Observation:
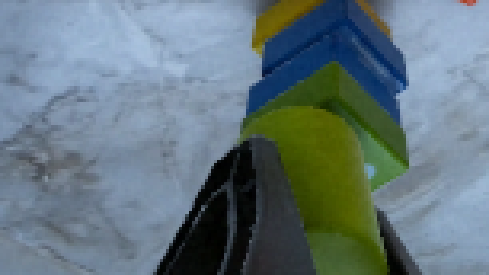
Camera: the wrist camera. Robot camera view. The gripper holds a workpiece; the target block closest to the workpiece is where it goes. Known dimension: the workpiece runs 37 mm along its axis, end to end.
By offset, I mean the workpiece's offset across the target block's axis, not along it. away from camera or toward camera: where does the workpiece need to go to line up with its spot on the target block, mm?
away from camera, 5 mm
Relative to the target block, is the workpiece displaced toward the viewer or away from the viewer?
Toward the viewer
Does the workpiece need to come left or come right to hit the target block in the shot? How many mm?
Right, 6 mm
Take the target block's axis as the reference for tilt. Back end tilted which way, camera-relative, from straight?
Toward the camera.
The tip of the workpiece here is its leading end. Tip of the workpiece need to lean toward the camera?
Yes
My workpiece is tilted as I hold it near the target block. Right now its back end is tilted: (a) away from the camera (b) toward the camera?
b
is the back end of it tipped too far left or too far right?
right
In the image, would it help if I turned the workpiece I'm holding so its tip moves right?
Yes
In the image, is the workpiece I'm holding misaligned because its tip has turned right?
No
